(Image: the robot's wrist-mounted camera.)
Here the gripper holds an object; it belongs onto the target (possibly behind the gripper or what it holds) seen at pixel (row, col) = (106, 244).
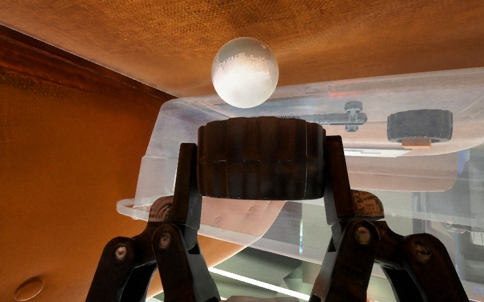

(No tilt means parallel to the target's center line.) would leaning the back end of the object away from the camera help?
yes

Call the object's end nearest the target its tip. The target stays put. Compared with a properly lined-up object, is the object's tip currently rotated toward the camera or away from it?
The tip is rotated 2.5° away from the camera.

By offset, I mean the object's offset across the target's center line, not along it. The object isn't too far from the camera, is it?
No, it isn't.

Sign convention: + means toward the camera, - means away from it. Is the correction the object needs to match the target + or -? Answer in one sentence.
The correction is -.

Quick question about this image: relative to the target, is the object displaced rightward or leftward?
It's displaced rightward.

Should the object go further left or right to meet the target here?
left
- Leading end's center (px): [260, 131]
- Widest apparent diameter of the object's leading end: 127 px
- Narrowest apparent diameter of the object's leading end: 27 px
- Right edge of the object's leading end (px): [323, 132]
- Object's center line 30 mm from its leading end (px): [260, 193]
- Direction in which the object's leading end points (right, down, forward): [0.02, -0.99, 0.13]
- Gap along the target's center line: 15.3 mm
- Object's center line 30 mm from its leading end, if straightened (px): [259, 192]
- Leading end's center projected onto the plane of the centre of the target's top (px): [260, 101]
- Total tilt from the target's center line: 2.6 degrees
